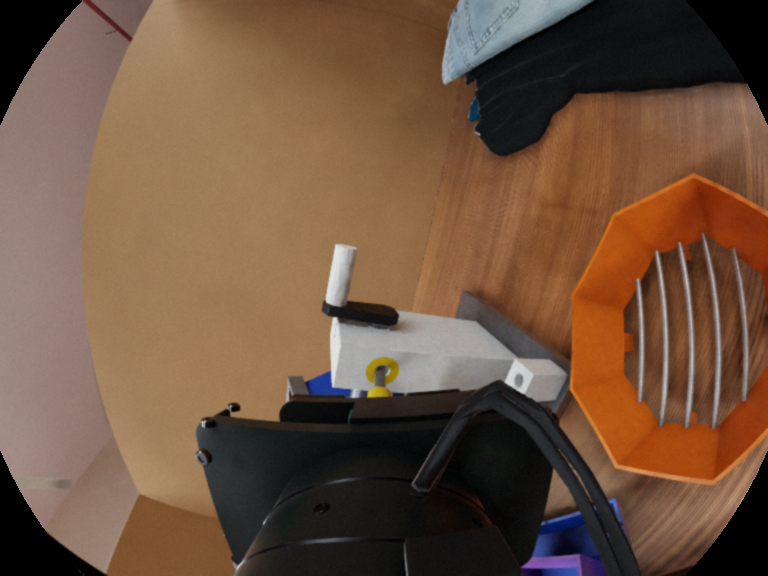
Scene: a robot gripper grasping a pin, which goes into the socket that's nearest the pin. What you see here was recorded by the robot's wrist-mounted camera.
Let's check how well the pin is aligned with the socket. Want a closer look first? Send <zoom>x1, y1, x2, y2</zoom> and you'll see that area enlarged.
<zoom>360, 330, 460, 430</zoom>
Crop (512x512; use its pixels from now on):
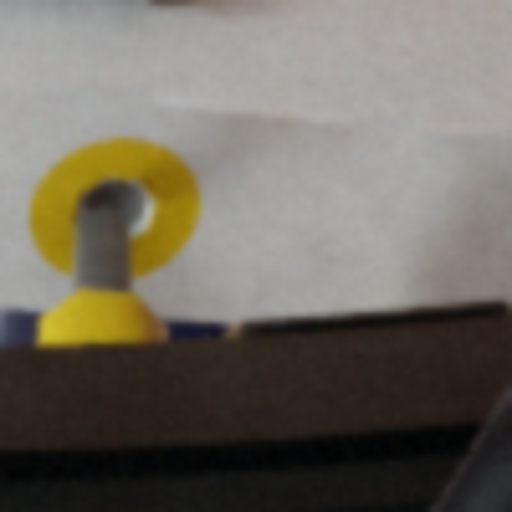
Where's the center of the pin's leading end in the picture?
[102, 218]
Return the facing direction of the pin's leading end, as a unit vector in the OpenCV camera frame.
[-0.01, -0.17, 0.99]
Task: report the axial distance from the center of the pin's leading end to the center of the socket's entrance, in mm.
1.2
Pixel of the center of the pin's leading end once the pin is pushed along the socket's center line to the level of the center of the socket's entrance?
[101, 214]
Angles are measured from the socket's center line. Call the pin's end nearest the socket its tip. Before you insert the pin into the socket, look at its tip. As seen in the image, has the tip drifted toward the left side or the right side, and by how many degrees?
The right side, 8 degrees
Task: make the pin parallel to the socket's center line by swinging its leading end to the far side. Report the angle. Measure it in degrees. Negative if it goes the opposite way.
-10
